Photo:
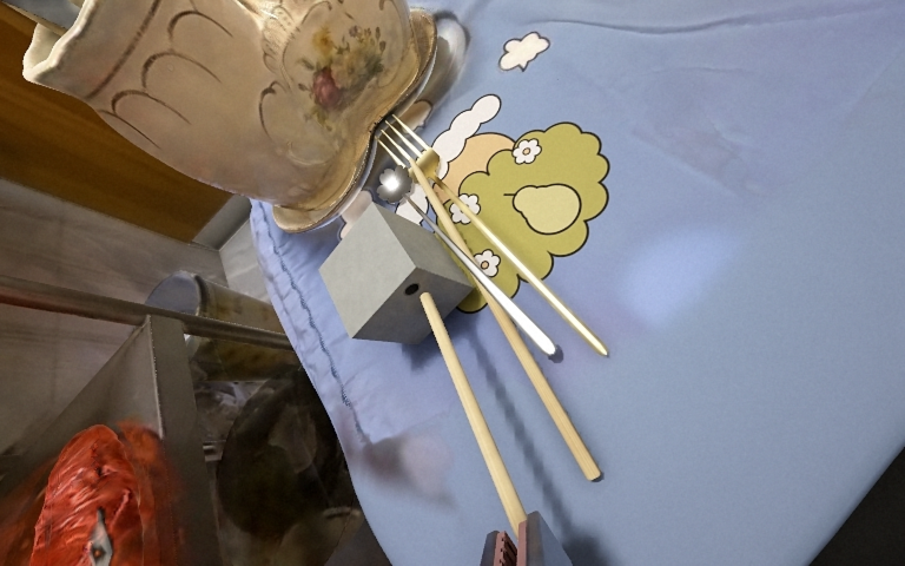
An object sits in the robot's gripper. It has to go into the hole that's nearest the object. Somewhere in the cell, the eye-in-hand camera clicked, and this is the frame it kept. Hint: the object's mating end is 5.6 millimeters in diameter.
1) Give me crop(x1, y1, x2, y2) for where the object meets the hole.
crop(360, 240, 480, 360)
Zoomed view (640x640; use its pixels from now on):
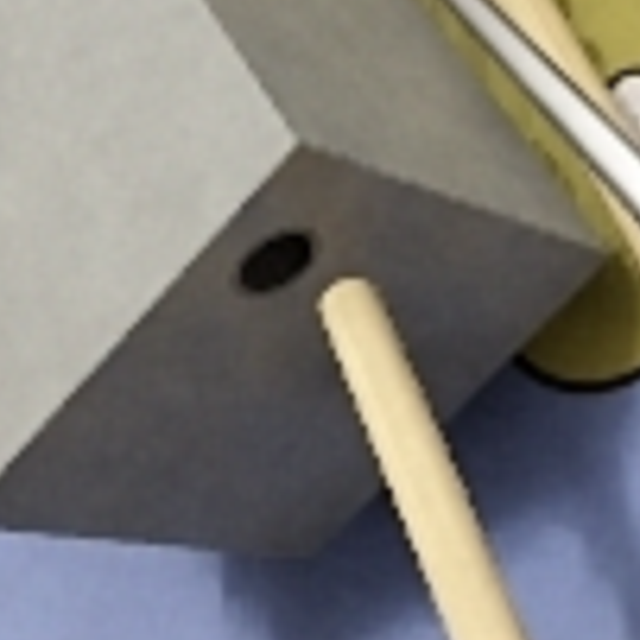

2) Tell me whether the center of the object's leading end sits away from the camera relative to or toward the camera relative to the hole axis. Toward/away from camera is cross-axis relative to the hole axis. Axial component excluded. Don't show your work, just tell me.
away

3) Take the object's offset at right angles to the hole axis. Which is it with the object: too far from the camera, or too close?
Too far from the camera, 5.3 mm.

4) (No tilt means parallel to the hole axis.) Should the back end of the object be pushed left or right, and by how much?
Right, 9°
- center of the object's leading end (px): (344, 291)
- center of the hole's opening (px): (276, 263)
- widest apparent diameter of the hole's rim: 82 px
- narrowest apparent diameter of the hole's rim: 45 px
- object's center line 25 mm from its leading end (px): (443, 527)
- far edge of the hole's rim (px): (288, 281)
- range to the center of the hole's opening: 17.4 cm
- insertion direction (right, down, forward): [-0.50, -0.70, 0.51]
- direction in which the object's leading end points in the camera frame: [-0.37, -0.76, 0.53]
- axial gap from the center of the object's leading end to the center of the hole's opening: 3.0 mm
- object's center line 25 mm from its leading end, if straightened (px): (483, 507)
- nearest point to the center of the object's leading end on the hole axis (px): (291, 287)
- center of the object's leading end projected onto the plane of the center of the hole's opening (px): (329, 267)
